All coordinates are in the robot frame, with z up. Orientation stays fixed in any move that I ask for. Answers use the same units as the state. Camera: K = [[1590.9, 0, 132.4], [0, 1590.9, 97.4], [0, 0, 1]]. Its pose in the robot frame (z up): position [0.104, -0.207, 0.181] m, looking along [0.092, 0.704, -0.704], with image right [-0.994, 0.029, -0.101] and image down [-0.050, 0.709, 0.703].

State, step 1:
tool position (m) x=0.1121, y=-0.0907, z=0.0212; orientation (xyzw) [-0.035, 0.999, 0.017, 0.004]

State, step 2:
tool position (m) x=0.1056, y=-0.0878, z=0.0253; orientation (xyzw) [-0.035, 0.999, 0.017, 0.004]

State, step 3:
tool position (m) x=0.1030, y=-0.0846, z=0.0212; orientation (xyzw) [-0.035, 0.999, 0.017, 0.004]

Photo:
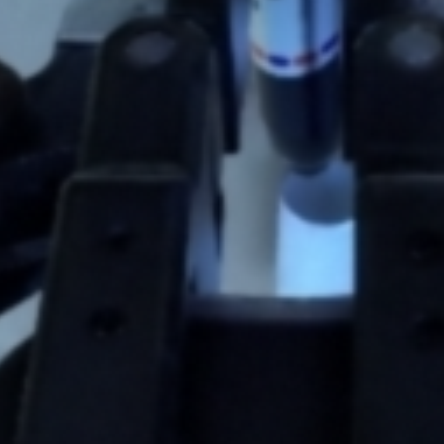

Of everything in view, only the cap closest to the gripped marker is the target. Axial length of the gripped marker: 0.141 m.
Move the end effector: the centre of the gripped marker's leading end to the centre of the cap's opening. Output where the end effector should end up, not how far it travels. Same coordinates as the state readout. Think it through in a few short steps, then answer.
Now at x=0.1030, y=-0.0846, z=0.0212
Move by x=-0.0028, y=0.0017, z=0.0024
x: 0.1030 - 0.0028 = 0.1002
y: -0.0846 + 0.0017 = -0.0829
z: 0.0212 + 0.0024 = 0.0236
=> x=0.1002, y=-0.0829, z=0.0236

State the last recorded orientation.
[-0.035, 0.999, 0.017, 0.004]

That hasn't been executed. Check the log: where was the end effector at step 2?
x=0.1056, y=-0.0878, z=0.0253
